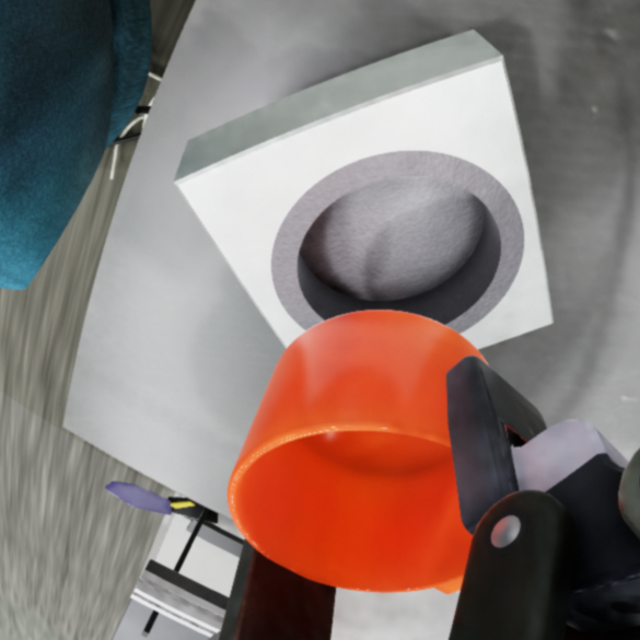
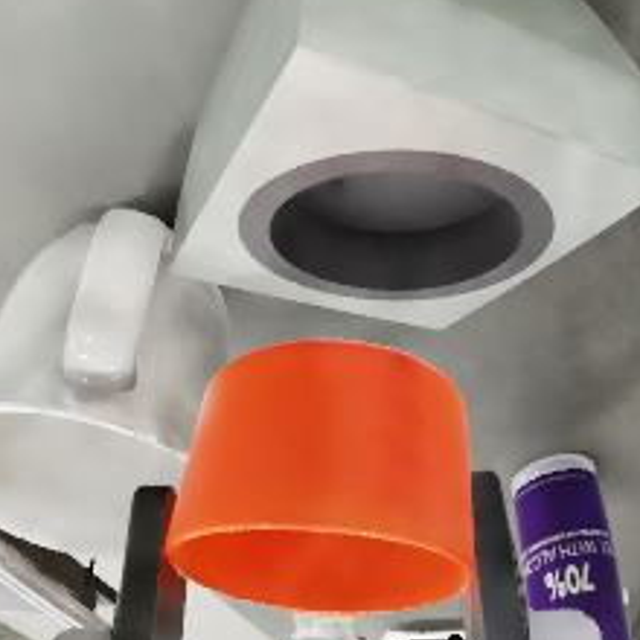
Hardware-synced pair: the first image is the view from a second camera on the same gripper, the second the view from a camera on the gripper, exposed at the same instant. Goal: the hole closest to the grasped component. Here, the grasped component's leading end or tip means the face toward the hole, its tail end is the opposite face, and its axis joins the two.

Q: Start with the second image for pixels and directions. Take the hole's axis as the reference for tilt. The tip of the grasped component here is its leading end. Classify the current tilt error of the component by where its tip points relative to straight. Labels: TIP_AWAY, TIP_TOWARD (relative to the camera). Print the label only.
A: TIP_AWAY
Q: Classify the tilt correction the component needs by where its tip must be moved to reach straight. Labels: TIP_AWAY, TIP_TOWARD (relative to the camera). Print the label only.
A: TIP_TOWARD
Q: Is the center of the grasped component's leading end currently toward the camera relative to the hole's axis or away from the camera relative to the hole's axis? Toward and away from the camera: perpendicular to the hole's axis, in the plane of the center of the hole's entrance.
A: toward
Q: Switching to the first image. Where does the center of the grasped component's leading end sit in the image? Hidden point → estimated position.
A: (384, 397)
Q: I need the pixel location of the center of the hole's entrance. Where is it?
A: (401, 266)
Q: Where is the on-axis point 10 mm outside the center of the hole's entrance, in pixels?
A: (407, 291)
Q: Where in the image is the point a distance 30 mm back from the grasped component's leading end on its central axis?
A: (374, 504)
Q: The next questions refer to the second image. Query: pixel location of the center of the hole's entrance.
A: (396, 239)
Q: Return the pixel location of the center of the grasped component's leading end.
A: (335, 406)
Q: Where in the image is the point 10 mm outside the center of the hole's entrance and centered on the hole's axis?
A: (395, 281)
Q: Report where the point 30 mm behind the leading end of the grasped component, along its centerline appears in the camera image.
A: (321, 551)
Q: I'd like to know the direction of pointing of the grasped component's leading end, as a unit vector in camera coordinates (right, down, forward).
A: [0.14, -0.69, 0.71]
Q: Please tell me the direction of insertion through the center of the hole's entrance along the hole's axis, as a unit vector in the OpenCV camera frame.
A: [0.10, -0.86, 0.51]
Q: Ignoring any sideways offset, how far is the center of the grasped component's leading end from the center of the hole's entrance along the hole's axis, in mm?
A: 38.4 mm
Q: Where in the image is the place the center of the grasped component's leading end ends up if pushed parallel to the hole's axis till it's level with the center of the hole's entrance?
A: (344, 232)
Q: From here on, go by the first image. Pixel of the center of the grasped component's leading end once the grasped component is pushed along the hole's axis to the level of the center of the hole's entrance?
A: (364, 286)
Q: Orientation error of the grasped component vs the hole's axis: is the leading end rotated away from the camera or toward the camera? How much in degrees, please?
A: away, 13 degrees
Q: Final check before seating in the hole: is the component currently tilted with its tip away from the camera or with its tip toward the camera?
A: It is tilted with its tip 13° away from the camera.
